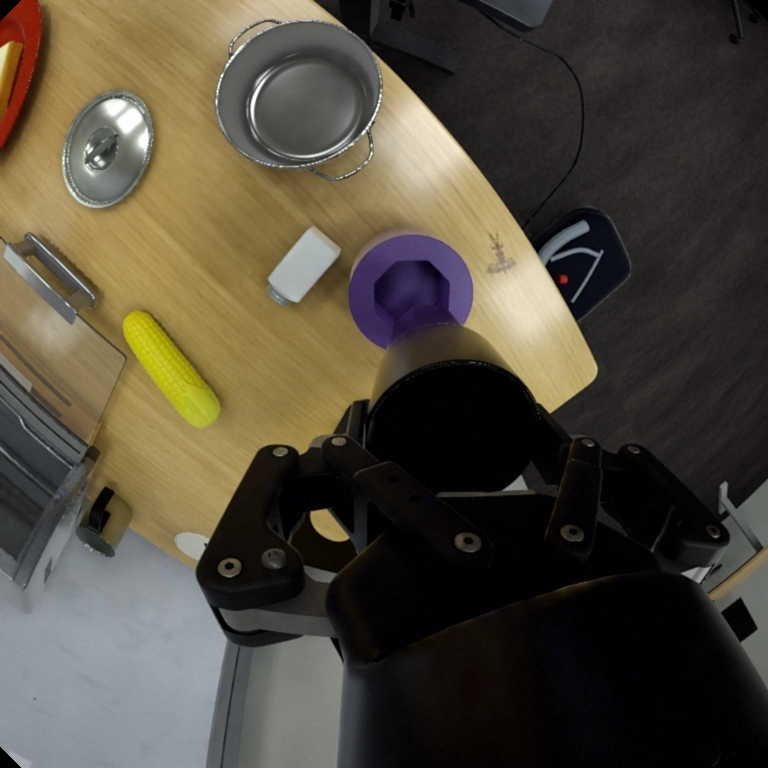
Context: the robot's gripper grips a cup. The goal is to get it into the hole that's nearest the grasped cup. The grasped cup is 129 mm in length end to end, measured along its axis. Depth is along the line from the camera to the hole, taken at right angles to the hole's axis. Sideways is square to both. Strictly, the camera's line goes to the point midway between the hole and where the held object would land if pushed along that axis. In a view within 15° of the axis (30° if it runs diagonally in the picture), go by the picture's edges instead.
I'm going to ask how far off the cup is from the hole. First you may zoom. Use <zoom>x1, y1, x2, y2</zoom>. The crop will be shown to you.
<zoom>230, 140, 600, 510</zoom>
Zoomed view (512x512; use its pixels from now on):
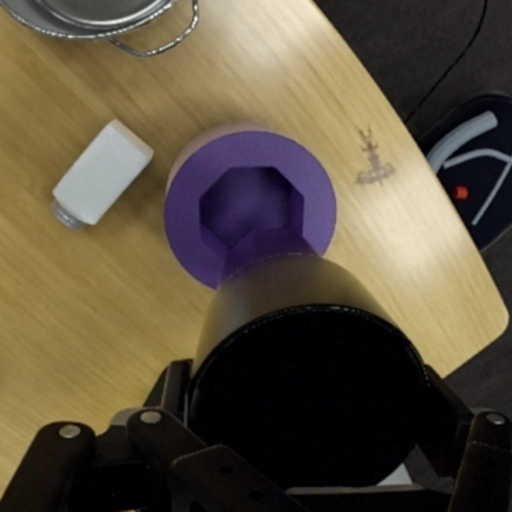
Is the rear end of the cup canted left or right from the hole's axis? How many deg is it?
Left, 2.4 degrees
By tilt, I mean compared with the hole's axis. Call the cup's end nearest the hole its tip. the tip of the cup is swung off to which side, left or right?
right
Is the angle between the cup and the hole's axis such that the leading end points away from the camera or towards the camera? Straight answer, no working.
Away
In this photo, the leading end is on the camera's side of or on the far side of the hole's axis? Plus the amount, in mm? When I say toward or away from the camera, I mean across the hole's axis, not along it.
Far side, 20.9 mm
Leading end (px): (273, 274)
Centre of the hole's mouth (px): (252, 217)
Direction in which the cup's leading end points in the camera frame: [0.02, -0.45, 0.89]
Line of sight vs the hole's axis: 18.6 degrees
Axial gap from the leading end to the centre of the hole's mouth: 36.8 mm
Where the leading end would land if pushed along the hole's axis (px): (263, 249)
